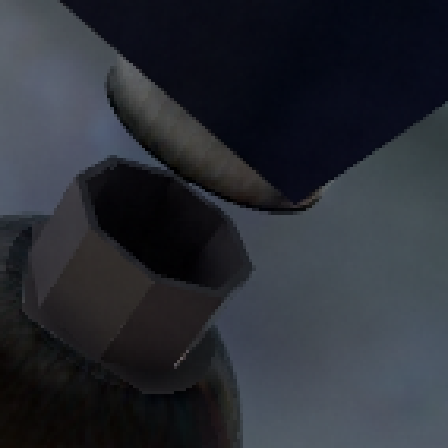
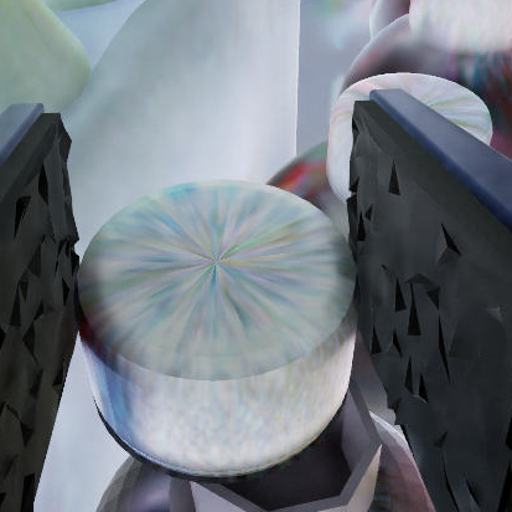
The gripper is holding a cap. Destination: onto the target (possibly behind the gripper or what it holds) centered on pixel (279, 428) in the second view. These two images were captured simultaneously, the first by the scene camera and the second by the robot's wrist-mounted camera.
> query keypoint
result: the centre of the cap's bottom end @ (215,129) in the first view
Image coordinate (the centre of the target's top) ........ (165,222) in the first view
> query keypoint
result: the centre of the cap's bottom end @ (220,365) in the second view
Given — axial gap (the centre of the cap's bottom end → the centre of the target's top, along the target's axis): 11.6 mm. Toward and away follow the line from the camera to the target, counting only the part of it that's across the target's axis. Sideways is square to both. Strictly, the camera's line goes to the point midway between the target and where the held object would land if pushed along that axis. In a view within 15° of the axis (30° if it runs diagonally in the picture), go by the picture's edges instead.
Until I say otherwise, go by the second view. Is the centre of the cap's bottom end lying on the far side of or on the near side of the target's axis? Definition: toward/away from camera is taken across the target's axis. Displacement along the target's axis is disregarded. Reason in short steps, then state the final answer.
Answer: The second view: lower end at (220,365), target at (279,428)
The first view: lower end at (215,129), target at (165,222)
Let g be the gap along the axis, d the offset away from the second view's camera, and s the offset to the right in the second view
s ≈ -7.5 mm
In the second view it looks 7.3 mm out along the axis: 0.56 g + 0.82 d + 0.05 s = 7.3
In the first view it looks 13.8 mm out along the axis: 0.86 g + 0.19 d - 0.47 s = 13.8
Solving: g = 11.6 mm, d = 1.4 mm
Final answer: Far side
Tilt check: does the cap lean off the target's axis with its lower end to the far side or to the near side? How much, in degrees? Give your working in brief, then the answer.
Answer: Lower end at (220,365)
10 mm back along its center line: (217,312)
If it were straight, that would be at (216,311)
The difference has a component of 1.4 px to the near side
At about 6.39 px/mm, that's 1.4 / 6.39 = 0.2 mm
Its tail end leans asin(0.2 / 10) = 1° that way, so its lower end points to the far side
Final answer: 1° to the far side
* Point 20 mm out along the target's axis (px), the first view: (245,105)
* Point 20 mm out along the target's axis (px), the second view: (281,328)
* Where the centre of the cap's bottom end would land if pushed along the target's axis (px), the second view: (223,420)
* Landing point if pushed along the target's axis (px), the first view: (172,193)
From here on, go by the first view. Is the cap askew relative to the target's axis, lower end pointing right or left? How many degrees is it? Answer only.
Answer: 1° right
